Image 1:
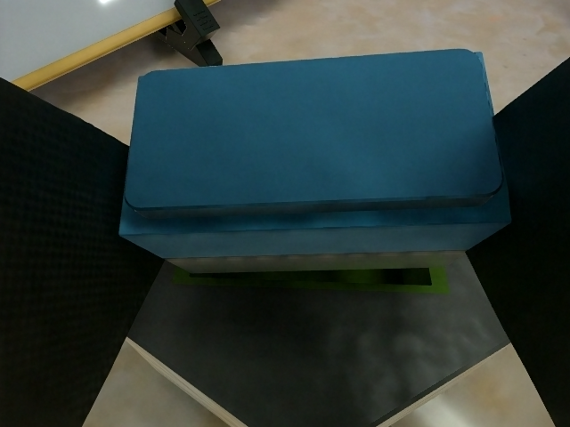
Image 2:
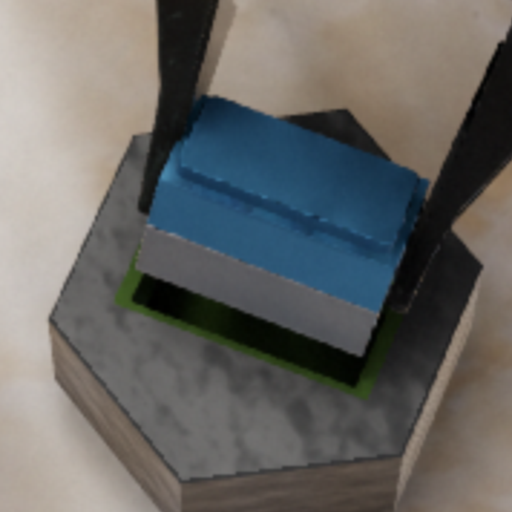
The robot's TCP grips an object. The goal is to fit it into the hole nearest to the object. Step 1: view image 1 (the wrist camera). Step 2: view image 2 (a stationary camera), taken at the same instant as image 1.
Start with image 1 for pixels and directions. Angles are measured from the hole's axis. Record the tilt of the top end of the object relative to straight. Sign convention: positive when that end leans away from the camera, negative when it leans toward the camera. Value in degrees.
-18°

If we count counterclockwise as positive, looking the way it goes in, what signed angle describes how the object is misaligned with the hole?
2°

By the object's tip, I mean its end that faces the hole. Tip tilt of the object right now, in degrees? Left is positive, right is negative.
-3°

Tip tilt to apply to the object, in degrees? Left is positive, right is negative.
+3°

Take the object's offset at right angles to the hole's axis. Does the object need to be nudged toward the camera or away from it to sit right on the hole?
Away from it

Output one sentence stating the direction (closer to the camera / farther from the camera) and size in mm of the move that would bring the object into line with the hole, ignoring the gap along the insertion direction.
Move it 1 mm farther from the camera.

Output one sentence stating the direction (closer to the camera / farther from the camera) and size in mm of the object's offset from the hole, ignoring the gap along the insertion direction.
The object is 1 mm closer to the camera.
